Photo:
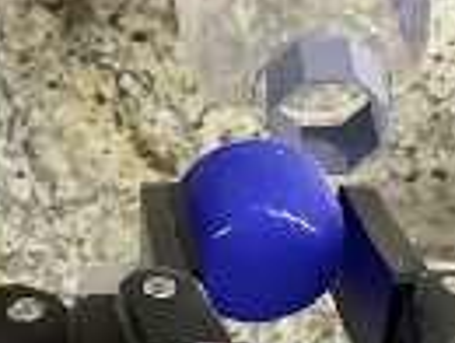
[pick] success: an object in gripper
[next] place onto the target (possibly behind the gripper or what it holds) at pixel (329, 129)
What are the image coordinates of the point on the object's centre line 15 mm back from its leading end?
[261, 254]
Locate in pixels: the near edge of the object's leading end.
[240, 136]
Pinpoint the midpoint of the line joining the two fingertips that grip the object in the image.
[253, 235]
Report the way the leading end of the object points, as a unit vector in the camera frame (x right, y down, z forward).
[-0.04, -0.67, 0.74]
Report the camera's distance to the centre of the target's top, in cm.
19.1 cm
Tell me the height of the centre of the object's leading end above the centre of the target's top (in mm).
18
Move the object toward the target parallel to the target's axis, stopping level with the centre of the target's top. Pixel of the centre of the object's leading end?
[246, 144]
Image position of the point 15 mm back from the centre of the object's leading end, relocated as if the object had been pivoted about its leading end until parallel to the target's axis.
[252, 254]
